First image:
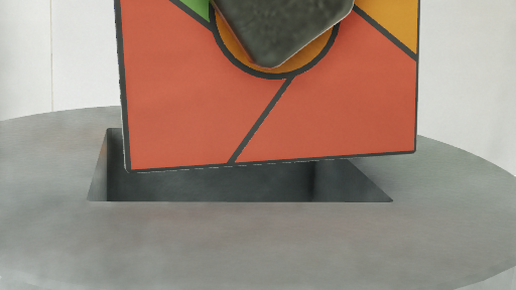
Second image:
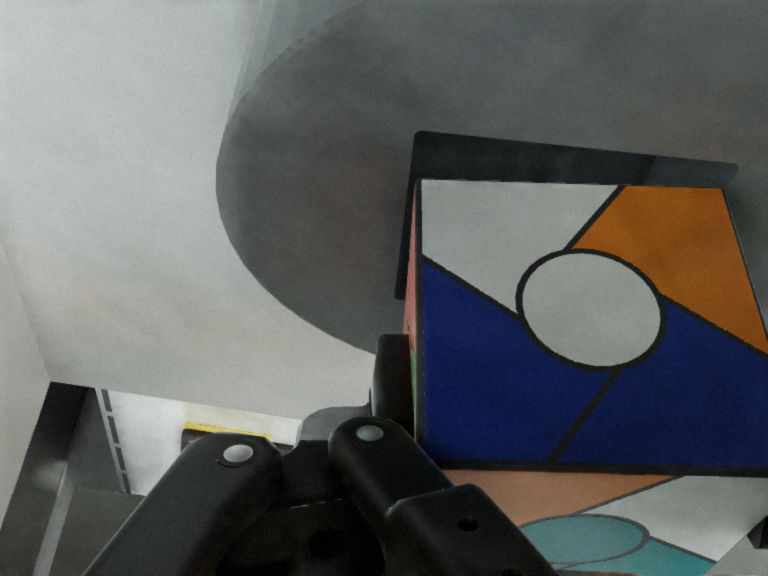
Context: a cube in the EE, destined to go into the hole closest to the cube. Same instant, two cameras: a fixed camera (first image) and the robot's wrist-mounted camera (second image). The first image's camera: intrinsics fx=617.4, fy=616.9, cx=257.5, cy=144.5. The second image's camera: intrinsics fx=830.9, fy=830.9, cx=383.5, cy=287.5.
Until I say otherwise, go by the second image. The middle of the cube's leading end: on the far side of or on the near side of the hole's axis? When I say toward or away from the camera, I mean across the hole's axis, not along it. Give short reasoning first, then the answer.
The second image: leading end at [543, 274], hole at [542, 241]
The first image: leading end at [250, 138], hole at [228, 159]
Let g be the gap along the axis, d the offset away from the second image's camera, and s the offset to the right in the second image
s ≈ 0.0 mm
In the second image it looks 7.0 mm out along the axis: 0.81 g + 0.58 d = 7.0
In the first image it looks 4.9 mm across the axis (right is positive): 0.94 d - 0.35 s = 4.9
Solving: g = 4.9 mm, d = 5.2 mm
=> Far side
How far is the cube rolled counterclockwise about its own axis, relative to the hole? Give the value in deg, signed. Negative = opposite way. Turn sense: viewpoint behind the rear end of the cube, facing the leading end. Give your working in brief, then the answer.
Across its leading end, its midline runs from [407, 270] to [678, 278]
Matched to the hole, that would run from [407, 267] to [676, 281]
So it's rolled about 2° counterclockwise
=> 2
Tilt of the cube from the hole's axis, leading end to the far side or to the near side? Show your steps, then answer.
If it were straight, the cube would be seen about 57° from end-on
It's seen about 53° from end-on
Its rear end leans 57 - 53 = 4° to the near side, so its leading end points to the far side
=> Far side
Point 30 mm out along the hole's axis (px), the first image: [235, 29]
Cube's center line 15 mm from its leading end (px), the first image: [248, 74]
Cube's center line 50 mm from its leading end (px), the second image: [570, 500]
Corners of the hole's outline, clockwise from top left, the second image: [414, 129], [741, 164], [638, 325], [393, 299]
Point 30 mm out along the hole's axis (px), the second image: [544, 369]
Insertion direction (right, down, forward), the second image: [0.09, -0.84, 0.53]
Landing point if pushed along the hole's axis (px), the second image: [542, 255]
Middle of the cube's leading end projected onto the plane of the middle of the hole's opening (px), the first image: [249, 158]
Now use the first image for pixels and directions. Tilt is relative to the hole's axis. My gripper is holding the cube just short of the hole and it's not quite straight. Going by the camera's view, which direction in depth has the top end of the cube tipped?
Away from the camera
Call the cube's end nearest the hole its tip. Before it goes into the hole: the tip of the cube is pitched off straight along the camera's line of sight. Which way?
Toward the lens
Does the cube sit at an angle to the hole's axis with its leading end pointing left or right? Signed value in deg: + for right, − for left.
5
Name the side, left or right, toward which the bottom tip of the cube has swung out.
right
